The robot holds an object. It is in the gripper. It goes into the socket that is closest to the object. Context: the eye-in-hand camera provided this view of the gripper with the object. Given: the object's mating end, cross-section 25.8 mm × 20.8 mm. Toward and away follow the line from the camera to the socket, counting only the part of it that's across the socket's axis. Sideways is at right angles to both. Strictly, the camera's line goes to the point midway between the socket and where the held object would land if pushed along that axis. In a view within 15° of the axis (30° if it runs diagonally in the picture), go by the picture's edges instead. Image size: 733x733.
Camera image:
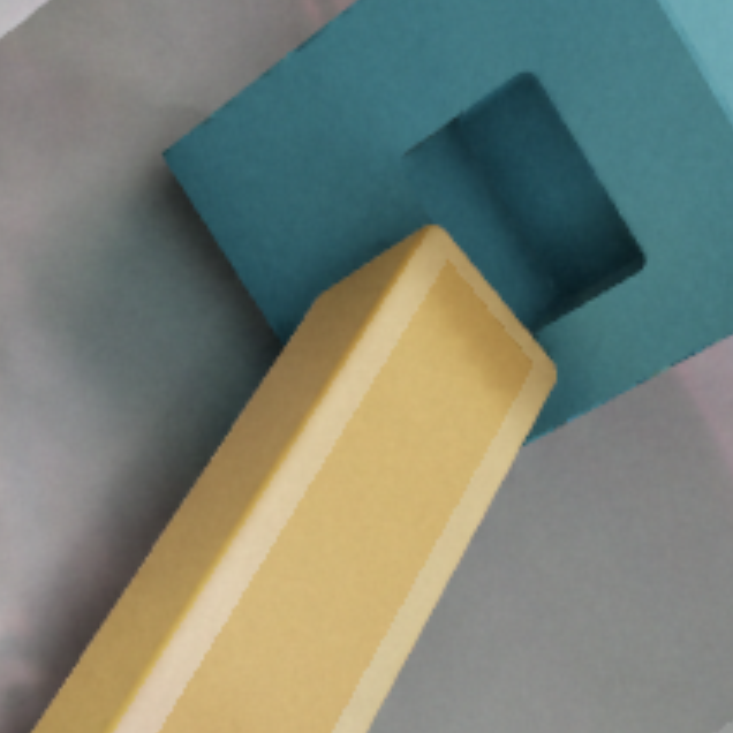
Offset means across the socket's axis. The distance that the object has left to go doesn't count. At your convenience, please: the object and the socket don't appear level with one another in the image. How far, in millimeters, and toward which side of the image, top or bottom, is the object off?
Toward the bottom, 5.4 mm
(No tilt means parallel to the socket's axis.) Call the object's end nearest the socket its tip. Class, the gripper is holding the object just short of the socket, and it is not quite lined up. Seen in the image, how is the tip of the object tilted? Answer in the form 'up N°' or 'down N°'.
up 13°
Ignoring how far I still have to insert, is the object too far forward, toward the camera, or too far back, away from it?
It's too far back.
